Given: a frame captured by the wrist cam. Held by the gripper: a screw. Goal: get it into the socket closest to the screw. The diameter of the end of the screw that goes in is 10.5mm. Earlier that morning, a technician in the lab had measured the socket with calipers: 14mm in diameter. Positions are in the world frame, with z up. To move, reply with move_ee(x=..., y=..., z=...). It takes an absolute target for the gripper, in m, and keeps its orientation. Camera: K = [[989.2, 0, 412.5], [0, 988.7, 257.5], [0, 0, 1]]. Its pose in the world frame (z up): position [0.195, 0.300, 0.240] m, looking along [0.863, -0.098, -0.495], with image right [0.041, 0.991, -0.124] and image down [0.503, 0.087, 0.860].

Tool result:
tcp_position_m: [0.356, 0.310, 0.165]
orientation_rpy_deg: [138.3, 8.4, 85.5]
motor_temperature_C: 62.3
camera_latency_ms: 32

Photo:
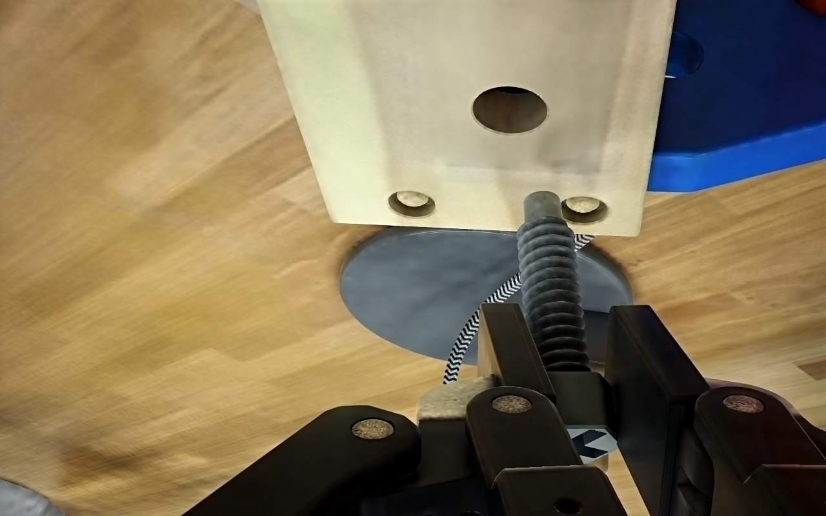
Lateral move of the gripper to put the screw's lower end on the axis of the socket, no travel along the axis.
move_ee(x=0.339, y=0.302, z=0.165)
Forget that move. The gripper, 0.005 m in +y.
move_ee(x=0.356, y=0.315, z=0.165)
